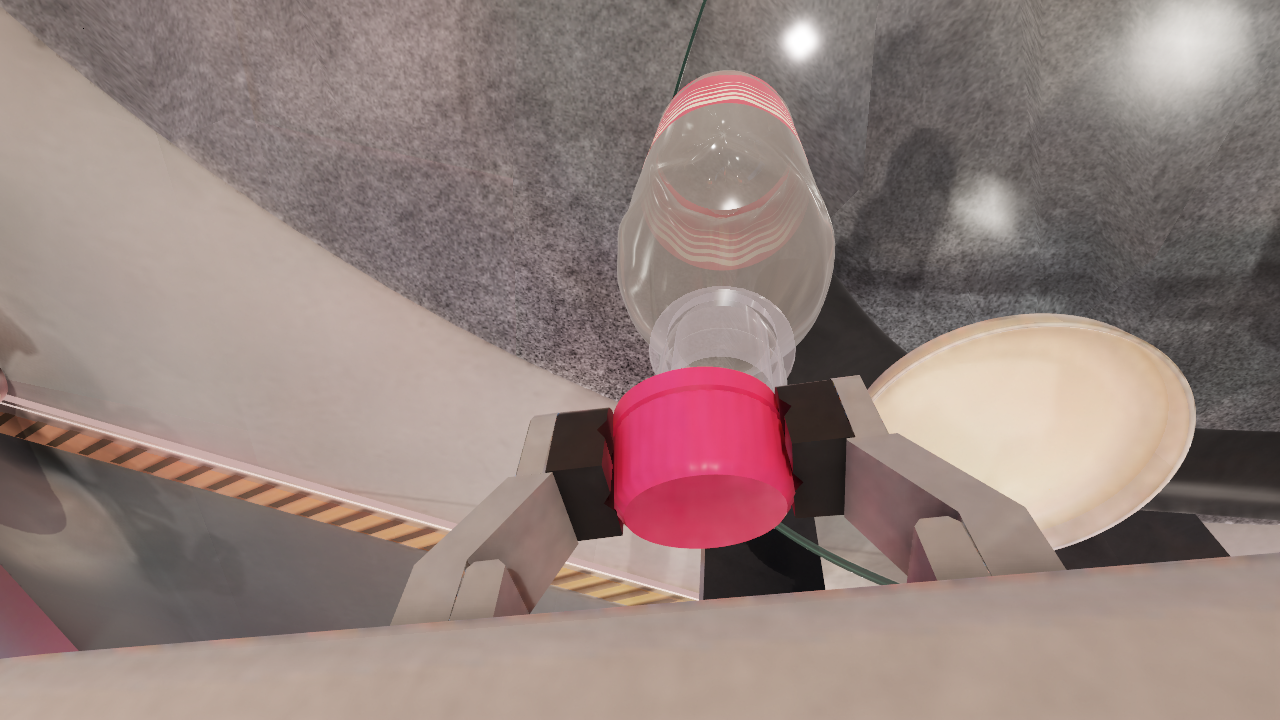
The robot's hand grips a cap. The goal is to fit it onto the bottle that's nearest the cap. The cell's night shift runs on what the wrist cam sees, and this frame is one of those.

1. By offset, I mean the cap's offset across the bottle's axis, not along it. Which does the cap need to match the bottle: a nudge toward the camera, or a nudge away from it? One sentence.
It needs a nudge away from the camera.

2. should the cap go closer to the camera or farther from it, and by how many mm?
farther from the camera, 3.0 mm

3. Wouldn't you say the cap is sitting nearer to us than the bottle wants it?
Yes

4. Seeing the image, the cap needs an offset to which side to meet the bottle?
The right

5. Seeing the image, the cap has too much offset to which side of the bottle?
The left

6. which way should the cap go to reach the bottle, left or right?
right

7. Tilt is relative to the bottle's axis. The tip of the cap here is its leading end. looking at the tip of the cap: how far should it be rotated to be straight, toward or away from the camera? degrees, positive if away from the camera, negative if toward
+15°

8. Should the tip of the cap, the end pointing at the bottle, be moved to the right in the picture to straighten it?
Yes
